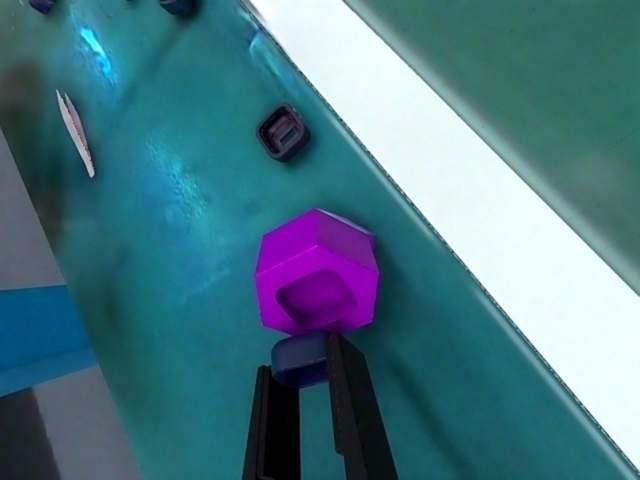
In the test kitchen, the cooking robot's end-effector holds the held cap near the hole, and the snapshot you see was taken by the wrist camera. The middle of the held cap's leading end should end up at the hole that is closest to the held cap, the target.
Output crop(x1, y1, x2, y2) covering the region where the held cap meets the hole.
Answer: crop(220, 230, 400, 410)
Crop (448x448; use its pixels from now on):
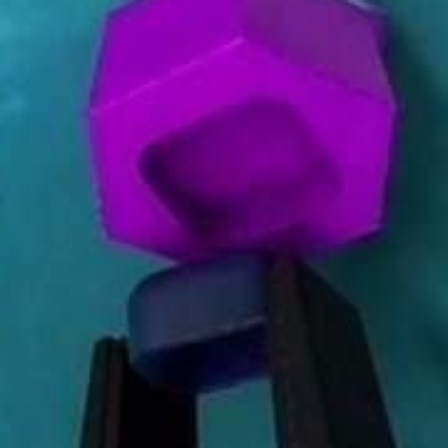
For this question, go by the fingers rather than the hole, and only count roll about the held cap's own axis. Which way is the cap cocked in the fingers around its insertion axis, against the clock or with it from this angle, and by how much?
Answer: With the clock, 19°
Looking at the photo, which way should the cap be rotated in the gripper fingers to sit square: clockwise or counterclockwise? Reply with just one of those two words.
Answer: counterclockwise
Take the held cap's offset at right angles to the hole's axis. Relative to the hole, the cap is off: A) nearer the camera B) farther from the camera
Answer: B
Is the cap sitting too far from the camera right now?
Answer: Yes
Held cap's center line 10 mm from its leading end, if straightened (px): (217,325)
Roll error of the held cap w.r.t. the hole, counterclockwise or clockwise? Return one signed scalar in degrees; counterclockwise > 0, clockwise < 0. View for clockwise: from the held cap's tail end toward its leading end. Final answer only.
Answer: -14
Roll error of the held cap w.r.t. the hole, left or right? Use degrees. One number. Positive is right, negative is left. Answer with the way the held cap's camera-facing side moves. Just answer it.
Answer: 14
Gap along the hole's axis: 5.7 mm
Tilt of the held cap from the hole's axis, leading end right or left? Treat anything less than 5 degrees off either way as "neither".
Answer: Left
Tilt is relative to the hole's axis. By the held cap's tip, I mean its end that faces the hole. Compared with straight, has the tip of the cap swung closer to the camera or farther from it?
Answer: closer
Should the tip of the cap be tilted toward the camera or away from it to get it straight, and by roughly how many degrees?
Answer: Away from the camera, 14°
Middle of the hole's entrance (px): (242,177)
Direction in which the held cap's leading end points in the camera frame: [-0.18, -0.73, 0.66]
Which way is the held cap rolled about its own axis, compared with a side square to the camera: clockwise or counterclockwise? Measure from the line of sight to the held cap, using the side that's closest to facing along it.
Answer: Counterclockwise
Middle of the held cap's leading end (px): (217,279)
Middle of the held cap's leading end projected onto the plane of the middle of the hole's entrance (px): (216,254)
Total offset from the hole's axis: 22.0 mm
